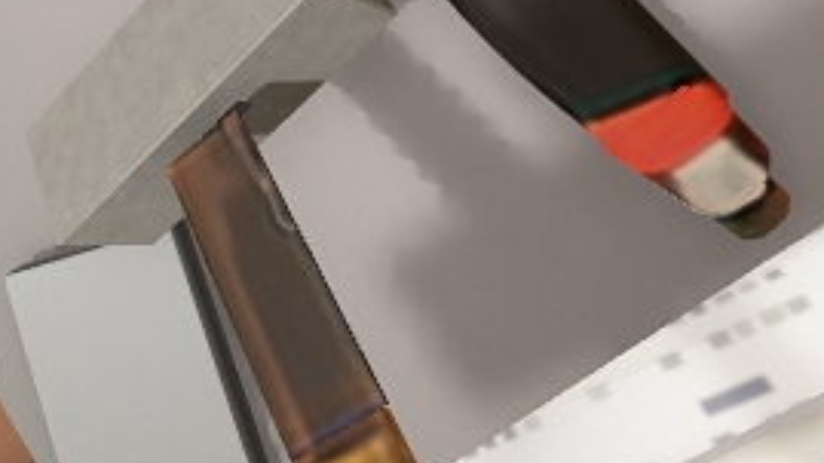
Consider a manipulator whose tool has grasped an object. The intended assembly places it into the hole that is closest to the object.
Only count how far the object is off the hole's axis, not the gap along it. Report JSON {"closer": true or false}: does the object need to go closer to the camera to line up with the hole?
{"closer": false}
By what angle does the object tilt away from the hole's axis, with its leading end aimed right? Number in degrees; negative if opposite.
-1
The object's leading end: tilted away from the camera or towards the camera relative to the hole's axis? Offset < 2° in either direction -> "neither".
towards
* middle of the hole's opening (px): [210, 137]
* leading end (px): [201, 139]
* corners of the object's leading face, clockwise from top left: [165, 166], [234, 110], [238, 111], [169, 166]
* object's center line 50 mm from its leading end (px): [306, 363]
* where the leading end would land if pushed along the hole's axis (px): [190, 114]
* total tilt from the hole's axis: 6°
